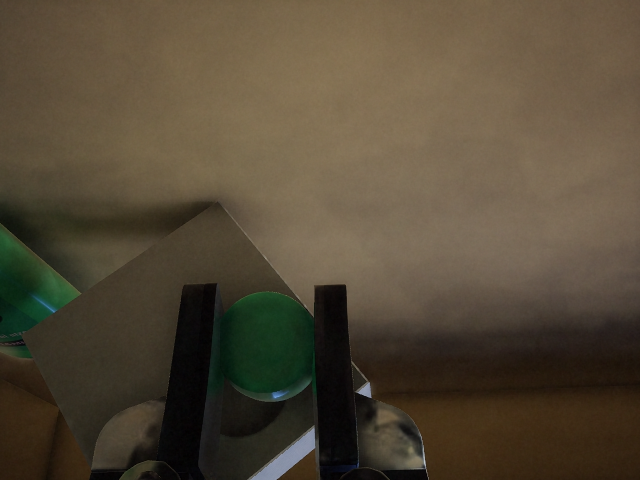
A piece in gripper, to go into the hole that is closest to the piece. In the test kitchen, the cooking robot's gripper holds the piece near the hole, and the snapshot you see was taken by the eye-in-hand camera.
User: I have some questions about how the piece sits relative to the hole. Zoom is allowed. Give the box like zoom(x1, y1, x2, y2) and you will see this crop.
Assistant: zoom(150, 200, 430, 480)
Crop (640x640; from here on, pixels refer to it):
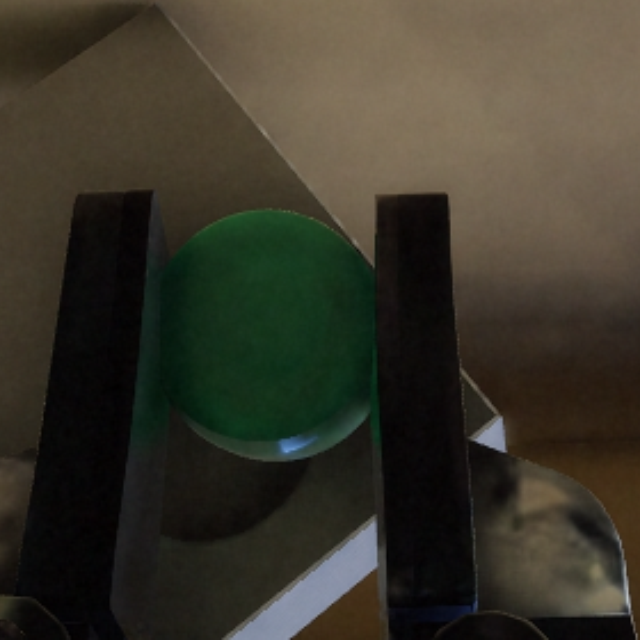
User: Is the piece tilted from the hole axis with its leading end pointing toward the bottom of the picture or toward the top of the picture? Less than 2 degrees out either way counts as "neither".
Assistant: up
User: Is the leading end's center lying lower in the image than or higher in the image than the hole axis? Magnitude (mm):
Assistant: 5 mm higher
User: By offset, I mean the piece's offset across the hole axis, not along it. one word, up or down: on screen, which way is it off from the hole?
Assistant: up
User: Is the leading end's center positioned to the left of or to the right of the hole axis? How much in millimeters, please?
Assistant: 10 mm right
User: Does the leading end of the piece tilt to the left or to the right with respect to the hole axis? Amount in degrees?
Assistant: 5 degrees left
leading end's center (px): [278, 346]
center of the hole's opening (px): [208, 428]
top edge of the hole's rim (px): [214, 322]
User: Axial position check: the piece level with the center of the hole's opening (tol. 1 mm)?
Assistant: no
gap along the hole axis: 12 mm
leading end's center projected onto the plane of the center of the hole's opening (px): [296, 378]
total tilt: 9 degrees
